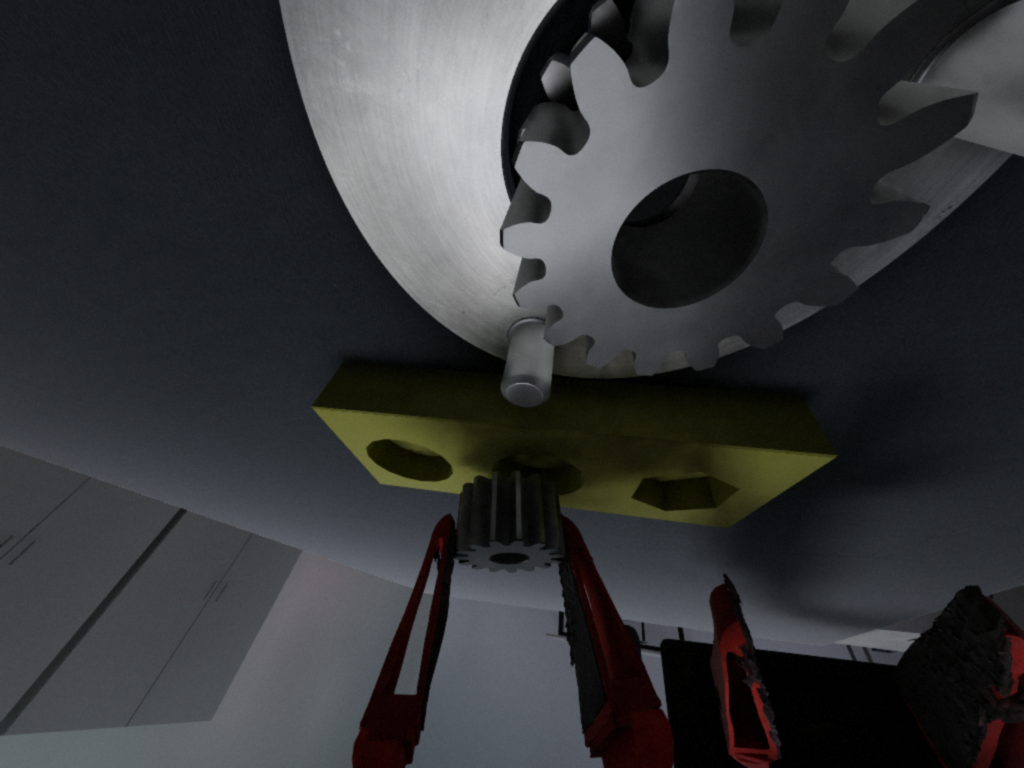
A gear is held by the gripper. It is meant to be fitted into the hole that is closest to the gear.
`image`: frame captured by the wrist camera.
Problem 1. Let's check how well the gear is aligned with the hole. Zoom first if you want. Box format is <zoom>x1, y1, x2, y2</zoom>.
<zoom>410, 330, 650, 570</zoom>
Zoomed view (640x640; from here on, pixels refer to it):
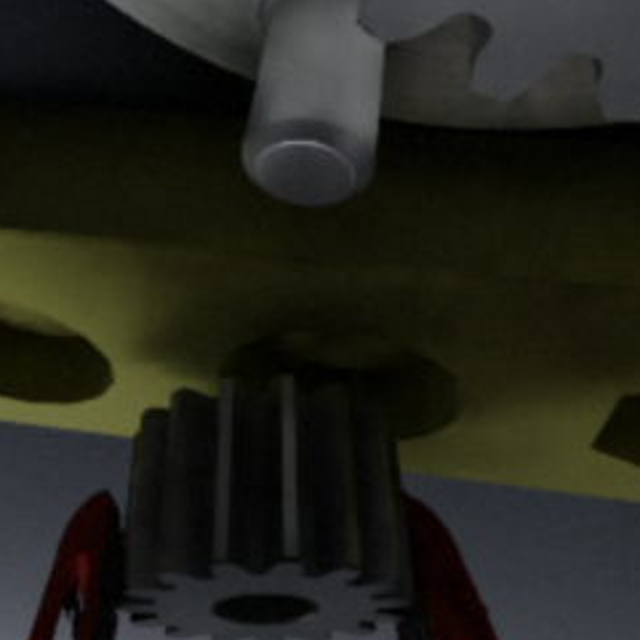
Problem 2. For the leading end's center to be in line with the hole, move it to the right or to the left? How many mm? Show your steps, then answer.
Leading end at (265, 436), hole at (340, 392)
Gap along the axis ≈ 11.0 mm
Pushed straight in, it lands at (274, 374)
Its miss has a component of 67.2 px to the left
Scale that way ≈ 5.76 px/mm
Offset = 67.2 / 5.76 = 11.7 mm
So: right, 11.7 mm
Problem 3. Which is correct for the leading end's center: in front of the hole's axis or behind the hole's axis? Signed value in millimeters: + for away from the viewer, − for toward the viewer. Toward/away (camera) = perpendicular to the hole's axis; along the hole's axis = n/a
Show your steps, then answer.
Leading end at (265, 436), hole at (340, 392)
Gap along the axis ≈ 11.0 mm
Pushed straight in, it lands at (274, 374)
Its miss has a component of 8.6 px toward the viewer
Scale that way ≈ 2.5 px/mm
Offset = 8.6 / 2.5 = 3.4 mm
So: -3.4
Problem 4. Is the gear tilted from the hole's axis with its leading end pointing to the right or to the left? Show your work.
Leading end at (265, 436)
20 mm back along its center line: (265, 567)
If it were straight, that would be at (244, 568)
The difference has a component of 20.2 px to the right
At about 6.77 px/mm, that's 20.2 / 6.77 = 3.0 mm
Its rear end leans asin(3.0 / 20) = 9° that way, so its leading end points to the left
So: left
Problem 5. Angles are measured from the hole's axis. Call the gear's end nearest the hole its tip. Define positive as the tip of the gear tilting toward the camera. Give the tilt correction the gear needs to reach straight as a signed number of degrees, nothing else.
3
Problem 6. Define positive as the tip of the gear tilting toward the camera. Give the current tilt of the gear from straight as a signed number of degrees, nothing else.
-3
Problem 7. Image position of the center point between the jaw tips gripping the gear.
(262, 503)
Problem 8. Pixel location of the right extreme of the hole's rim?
(464, 411)
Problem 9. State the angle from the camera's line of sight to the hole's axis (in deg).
65°
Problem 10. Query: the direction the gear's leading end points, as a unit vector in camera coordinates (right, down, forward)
[-0.01, -0.72, 0.70]
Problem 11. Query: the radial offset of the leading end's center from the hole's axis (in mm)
12.2 mm
